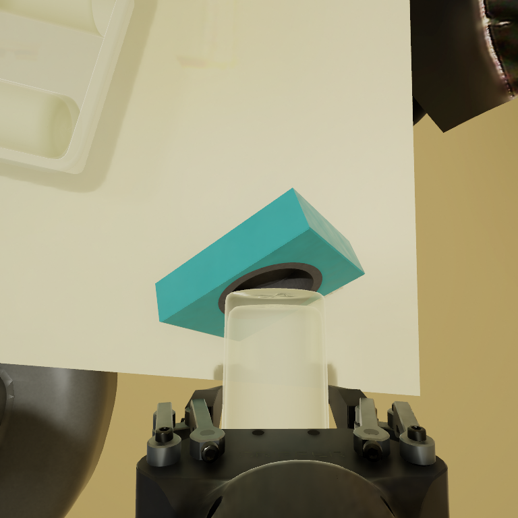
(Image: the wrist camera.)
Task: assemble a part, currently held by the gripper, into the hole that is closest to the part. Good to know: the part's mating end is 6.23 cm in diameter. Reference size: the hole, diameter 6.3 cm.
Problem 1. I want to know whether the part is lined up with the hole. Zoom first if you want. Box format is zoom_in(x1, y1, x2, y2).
zoom_in(80, 160, 390, 470)
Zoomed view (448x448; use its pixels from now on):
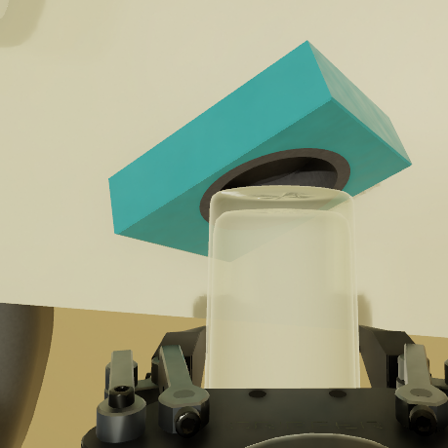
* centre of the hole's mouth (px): (276, 193)
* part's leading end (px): (281, 193)
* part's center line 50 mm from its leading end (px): (281, 313)
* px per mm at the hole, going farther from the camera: 0.9
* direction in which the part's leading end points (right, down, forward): [0.01, -0.98, 0.22]
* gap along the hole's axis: 13.4 mm
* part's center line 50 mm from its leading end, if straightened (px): (317, 304)

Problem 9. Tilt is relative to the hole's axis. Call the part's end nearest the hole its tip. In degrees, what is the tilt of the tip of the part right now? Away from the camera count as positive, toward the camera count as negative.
-19°

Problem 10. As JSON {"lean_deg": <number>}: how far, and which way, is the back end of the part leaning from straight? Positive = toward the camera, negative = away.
{"lean_deg": -19}

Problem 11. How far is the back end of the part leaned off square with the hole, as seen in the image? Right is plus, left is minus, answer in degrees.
-17°

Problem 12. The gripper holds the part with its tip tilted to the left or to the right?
The tip is tilted to the right.

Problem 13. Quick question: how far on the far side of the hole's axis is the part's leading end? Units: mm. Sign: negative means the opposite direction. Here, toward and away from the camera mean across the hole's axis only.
-24.8
